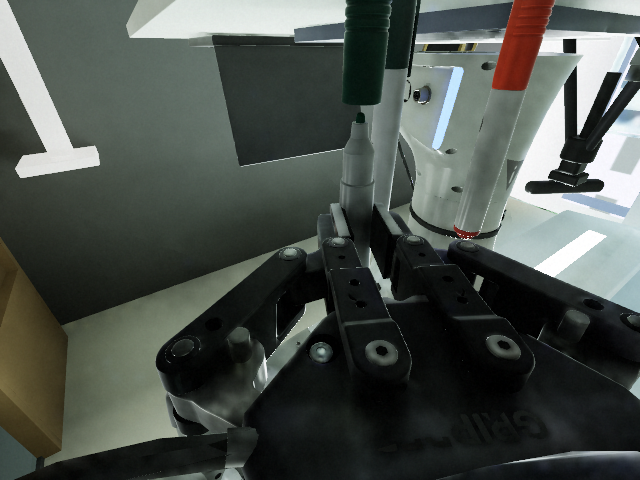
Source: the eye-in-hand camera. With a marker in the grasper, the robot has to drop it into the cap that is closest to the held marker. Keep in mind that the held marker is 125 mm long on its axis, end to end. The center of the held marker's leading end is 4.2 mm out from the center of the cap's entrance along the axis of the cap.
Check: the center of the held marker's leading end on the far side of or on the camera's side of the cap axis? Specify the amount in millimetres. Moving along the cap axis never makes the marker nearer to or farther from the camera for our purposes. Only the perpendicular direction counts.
Hard to tell from this view: probably between 3.0 mm to the camera's side and 9.0 mm to the far side. A closer look or another angle would help.
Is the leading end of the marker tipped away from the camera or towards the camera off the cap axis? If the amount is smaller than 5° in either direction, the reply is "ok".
ok
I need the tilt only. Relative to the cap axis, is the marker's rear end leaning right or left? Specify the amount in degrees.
1° right
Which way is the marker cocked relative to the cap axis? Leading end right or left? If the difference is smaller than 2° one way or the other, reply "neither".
neither
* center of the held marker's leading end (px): (360, 112)
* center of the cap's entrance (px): (361, 102)
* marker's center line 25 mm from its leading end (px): (358, 170)
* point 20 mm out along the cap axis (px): (358, 151)
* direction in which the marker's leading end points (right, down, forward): [-0.02, -0.84, -0.53]
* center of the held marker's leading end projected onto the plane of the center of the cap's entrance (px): (361, 101)
